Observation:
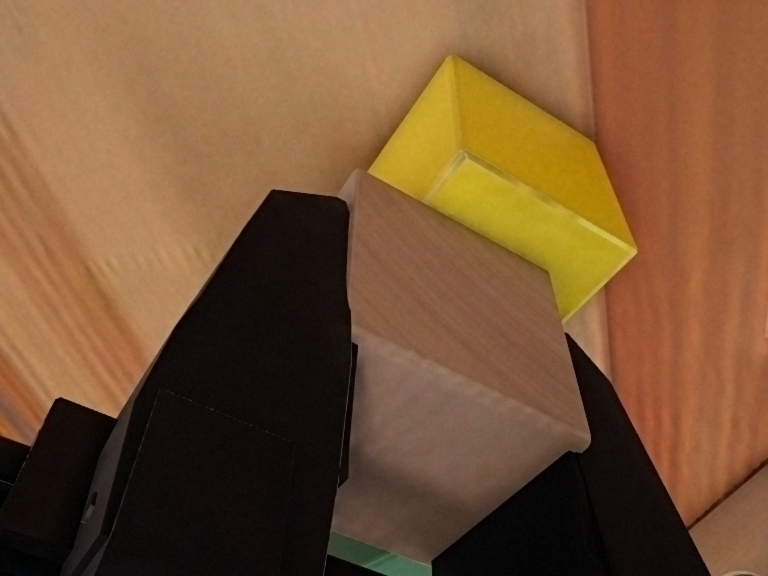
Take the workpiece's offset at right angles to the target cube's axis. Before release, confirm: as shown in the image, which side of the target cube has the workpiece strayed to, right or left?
Left

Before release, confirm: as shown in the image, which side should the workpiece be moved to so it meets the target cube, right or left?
Right

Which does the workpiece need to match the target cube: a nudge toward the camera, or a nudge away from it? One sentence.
It needs a nudge toward the camera.

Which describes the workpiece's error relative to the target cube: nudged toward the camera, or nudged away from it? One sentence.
It's nudged away from the camera.

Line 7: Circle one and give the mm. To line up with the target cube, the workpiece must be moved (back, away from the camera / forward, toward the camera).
Forward, toward the camera, 1 mm
